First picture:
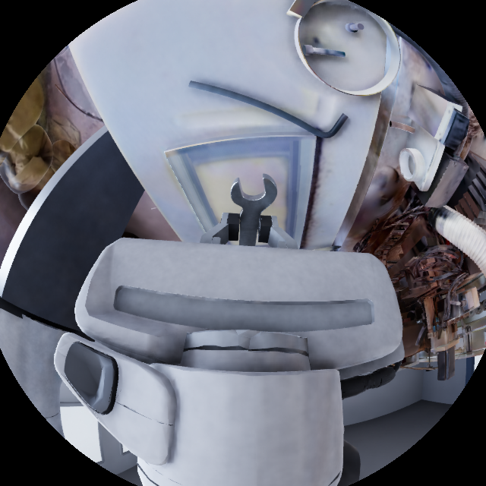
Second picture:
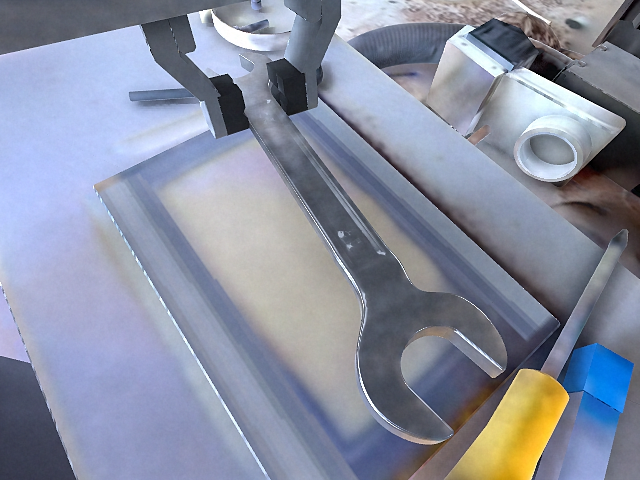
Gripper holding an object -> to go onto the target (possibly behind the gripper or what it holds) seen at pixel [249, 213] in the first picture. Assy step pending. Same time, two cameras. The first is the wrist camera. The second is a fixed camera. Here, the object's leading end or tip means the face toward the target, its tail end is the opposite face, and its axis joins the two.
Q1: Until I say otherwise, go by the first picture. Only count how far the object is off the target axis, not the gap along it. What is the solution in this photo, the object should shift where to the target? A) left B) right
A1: B
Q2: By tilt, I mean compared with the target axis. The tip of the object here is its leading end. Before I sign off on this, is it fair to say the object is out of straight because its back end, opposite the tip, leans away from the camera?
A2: No
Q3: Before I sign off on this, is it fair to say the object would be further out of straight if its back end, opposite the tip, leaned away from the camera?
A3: No
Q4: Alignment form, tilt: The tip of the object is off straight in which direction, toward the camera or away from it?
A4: The tip is off straight by 8° away from the camera.
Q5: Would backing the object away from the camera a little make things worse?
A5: No
